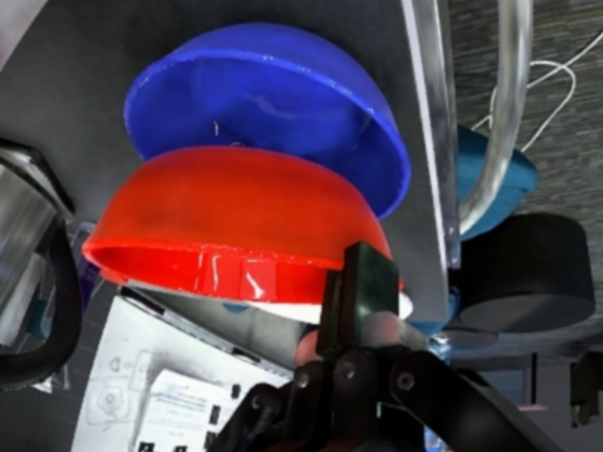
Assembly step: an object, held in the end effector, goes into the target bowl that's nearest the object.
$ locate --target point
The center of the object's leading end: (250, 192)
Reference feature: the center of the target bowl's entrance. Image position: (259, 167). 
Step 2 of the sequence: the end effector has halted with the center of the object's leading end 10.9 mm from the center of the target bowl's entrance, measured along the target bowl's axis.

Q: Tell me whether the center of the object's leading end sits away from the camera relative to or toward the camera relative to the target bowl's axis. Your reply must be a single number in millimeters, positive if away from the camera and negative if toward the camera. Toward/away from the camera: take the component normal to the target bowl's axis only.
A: 6
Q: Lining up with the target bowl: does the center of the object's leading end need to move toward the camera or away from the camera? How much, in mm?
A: Toward, 6 mm
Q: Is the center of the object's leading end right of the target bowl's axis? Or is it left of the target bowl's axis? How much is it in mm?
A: Left, 1 mm
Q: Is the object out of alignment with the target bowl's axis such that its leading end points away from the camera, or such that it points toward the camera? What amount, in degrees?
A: Toward, 7°
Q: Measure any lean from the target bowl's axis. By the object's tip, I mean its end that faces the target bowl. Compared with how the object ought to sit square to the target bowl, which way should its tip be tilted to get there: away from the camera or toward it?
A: Away from the camera
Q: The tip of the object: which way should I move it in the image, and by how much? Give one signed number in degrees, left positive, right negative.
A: -10°
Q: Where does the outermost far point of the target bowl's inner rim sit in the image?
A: (242, 221)
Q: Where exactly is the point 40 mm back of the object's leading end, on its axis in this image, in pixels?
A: (241, 276)
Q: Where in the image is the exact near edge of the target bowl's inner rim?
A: (291, 71)
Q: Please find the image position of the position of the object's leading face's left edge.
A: (145, 175)
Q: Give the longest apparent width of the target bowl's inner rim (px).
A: 283 px
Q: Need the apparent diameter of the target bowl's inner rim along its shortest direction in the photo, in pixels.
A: 157 px
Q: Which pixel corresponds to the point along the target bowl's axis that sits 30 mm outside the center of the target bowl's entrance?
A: (242, 223)
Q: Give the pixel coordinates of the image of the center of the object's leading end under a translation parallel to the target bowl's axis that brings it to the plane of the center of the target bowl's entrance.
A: (256, 173)
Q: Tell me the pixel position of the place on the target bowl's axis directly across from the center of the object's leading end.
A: (253, 186)
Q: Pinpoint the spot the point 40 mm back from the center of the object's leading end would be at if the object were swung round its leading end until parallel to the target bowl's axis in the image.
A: (227, 270)
